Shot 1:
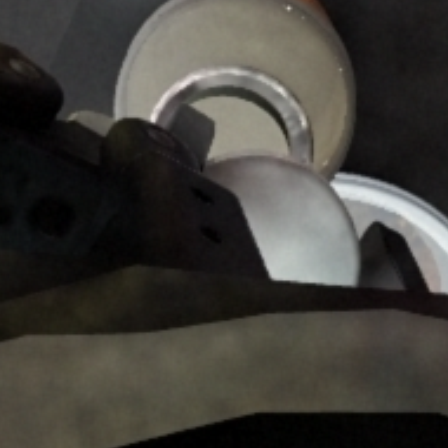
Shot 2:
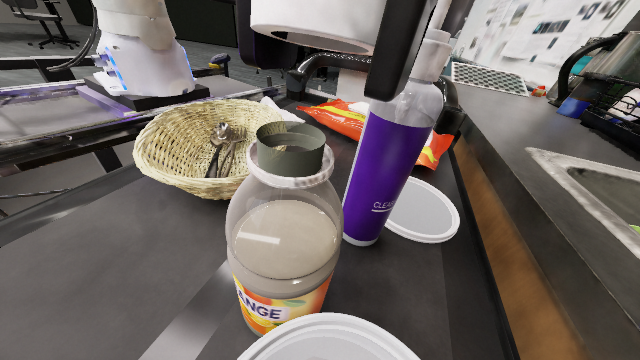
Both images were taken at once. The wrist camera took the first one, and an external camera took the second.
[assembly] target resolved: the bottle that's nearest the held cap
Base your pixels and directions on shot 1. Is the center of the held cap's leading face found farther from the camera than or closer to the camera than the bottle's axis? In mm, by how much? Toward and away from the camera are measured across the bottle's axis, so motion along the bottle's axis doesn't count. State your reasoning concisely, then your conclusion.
Shot 1: leading end at [251, 254], bottle at [228, 154]
Shot 2: leading end at [320, 43], bottle at [292, 151]
Let g be the gap along the axis, d the offset away from shot 1's camera, and s the offset to the right in shot 1
s ≈ 6.5 mm
In shot 1 it looks 15.7 mm out along the axis: 0.25 g + 0.97 d - 0.07 s = 15.7
In shot 2 it looks 28.5 mm out along the axis: 0.86 g - 0.5 d - 0.07 s = 28.5
Solving: g = 37.7 mm, d = 6.9 mm
Answer: farther, 6.9 mm

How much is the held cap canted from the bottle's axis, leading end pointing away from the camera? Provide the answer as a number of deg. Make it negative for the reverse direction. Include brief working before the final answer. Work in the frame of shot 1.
Leading end at [251, 254]
10 mm back along its center line: [251, 268]
If it were straight, that would be at [249, 277]
The difference has a component of 8.9 px closer to the camera
At about 5.93 px/mm, that's 8.9 / 5.93 = 1.5 mm
Its back end leans asin(1.5 / 10) = 9° that way, so its leading end points farther from the camera
Answer: +9
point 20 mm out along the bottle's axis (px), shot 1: [223, 181]
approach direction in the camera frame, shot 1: [0.06, -0.16, 0.99]
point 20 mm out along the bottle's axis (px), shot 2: [295, 100]
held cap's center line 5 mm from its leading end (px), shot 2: [323, 20]
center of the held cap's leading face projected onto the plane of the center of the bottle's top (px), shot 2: [307, 163]
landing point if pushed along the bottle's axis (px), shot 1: [256, 190]
